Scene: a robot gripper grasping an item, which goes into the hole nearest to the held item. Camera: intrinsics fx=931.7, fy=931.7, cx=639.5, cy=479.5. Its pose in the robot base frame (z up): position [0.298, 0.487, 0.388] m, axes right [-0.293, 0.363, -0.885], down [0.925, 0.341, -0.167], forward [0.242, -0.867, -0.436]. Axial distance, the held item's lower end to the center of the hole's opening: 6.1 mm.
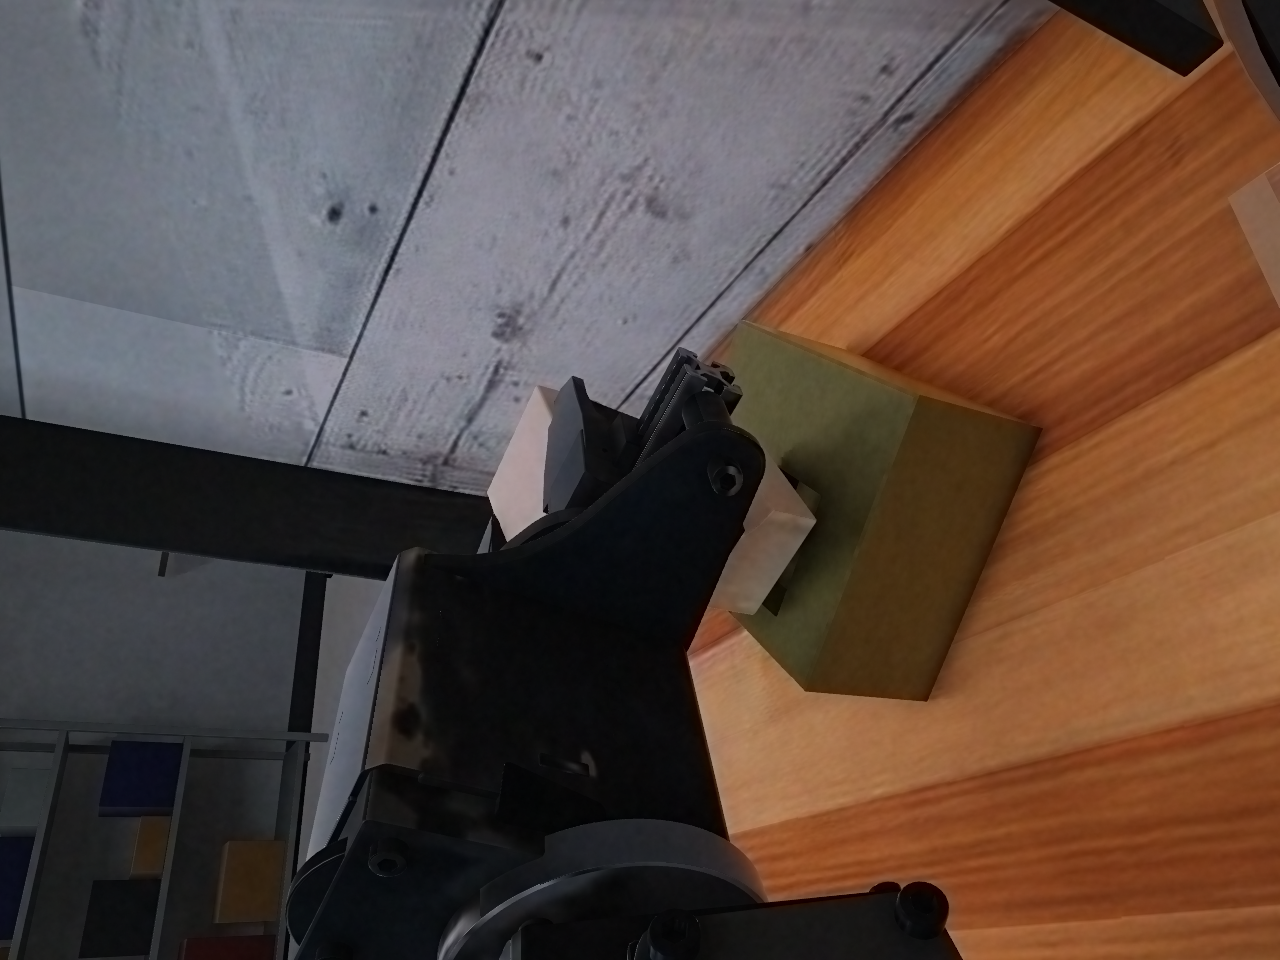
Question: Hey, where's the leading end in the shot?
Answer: (759, 530)
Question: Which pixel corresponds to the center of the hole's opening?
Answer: (766, 532)
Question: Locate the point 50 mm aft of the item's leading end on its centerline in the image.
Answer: (577, 494)
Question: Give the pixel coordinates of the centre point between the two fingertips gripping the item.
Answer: (569, 478)
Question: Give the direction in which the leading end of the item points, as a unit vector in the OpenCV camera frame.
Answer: [0.85, 0.18, 0.50]
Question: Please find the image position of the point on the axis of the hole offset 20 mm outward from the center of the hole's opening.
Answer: (697, 521)
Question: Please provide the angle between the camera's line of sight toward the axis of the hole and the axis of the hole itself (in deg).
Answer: 56.0°
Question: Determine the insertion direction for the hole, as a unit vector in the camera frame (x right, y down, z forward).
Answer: [0.88, 0.17, 0.44]
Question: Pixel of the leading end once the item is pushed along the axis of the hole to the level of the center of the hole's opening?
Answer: (780, 534)
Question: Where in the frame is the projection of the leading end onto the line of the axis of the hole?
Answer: (745, 529)
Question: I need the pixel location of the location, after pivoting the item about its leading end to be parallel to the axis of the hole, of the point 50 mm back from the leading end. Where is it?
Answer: (569, 497)
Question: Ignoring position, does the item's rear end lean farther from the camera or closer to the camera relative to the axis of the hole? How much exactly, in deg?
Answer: Closer, 4.3°
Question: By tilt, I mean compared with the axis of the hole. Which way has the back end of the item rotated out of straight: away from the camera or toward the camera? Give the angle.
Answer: Toward the camera, 4.3°
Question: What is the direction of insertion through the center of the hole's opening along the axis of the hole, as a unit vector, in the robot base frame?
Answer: [0.00, 0.00, -1.00]
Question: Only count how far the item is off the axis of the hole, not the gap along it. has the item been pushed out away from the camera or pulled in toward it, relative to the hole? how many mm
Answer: pulled in toward the camera, 6.0 mm
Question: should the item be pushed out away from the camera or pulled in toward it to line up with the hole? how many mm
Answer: pushed out away from the camera, 6.0 mm
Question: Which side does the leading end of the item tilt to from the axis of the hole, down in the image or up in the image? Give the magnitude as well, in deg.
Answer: Down, 1.2°
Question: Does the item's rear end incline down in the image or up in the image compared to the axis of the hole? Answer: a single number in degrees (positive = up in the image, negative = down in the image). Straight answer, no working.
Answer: 1.2
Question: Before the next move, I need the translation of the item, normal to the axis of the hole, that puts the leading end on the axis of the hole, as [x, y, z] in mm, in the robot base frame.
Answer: [2.1, -5.6, 0.0]
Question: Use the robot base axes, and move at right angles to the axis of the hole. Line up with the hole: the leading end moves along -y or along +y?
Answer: -y
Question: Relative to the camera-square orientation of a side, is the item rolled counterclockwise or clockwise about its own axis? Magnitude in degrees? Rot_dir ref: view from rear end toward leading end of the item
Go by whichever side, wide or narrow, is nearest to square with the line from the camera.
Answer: Clockwise, 32.4°
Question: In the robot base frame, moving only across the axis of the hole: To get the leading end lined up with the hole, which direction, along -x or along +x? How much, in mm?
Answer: +x, 2.1 mm
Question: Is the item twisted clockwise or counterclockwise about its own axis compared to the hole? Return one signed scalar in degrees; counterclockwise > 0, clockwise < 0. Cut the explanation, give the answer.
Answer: -15.7
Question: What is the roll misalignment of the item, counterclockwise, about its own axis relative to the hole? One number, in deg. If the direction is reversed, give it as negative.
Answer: -15.7
